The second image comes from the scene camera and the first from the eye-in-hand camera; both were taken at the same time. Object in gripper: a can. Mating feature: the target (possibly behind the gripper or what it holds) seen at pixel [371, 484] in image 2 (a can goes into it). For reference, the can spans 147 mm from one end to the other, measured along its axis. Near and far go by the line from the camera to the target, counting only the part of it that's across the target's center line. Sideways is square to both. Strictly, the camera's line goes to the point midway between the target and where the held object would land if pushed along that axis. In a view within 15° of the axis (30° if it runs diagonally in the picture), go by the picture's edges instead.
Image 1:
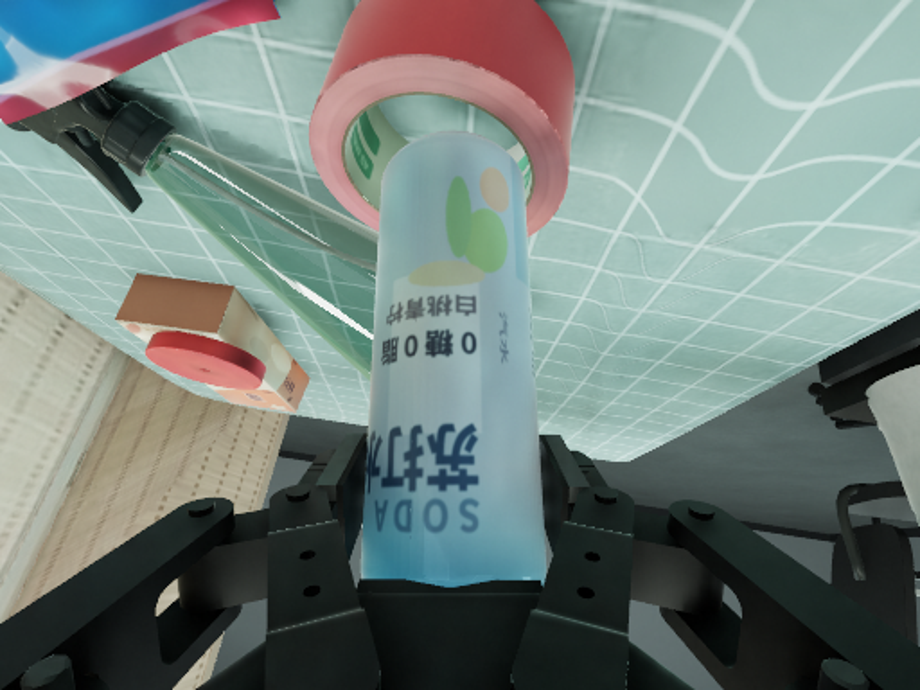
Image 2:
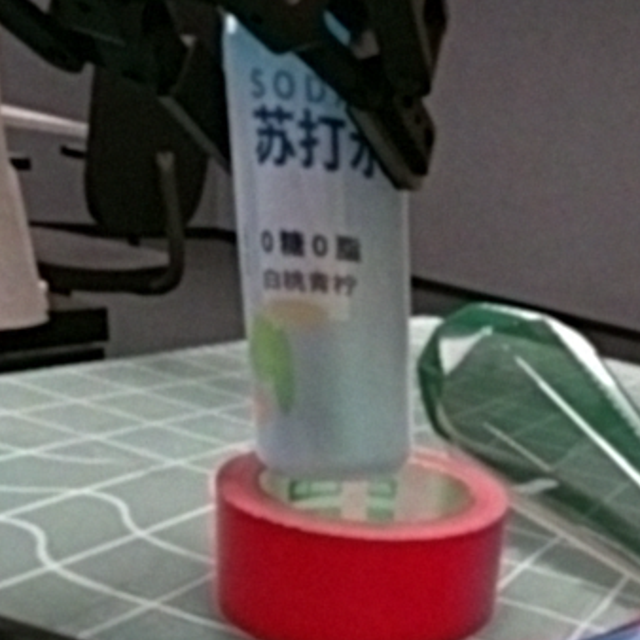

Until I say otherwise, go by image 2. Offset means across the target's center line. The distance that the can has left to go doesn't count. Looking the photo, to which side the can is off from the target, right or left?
Left

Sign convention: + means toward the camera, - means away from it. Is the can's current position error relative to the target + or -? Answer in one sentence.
The error is +.

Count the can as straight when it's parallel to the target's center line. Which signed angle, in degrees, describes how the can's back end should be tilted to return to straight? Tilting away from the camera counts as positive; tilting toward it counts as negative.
-9°

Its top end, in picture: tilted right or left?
left

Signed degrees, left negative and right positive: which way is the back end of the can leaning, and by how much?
-5°
